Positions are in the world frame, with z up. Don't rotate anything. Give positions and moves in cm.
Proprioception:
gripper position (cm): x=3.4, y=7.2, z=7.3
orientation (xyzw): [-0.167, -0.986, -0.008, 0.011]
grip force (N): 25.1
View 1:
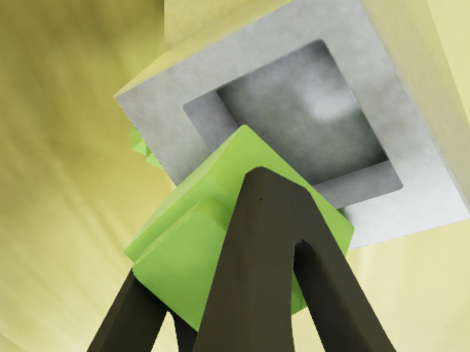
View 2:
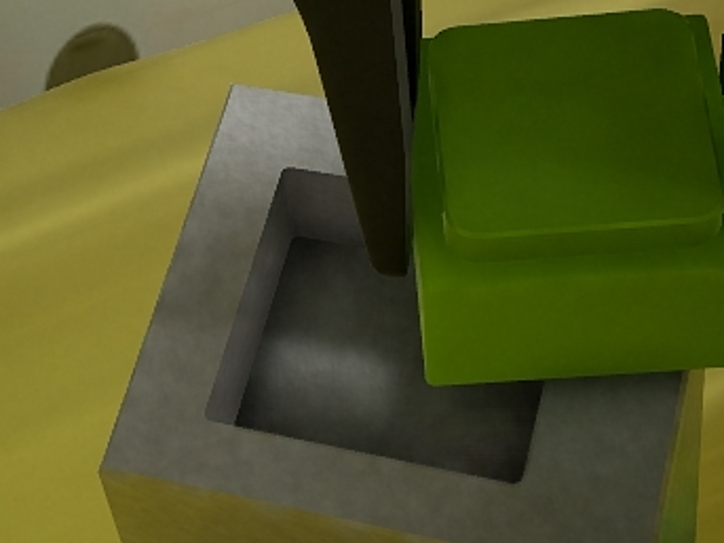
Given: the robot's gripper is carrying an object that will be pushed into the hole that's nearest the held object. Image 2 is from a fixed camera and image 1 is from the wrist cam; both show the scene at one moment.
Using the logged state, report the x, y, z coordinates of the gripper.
x=3.4, y=7.2, z=7.3
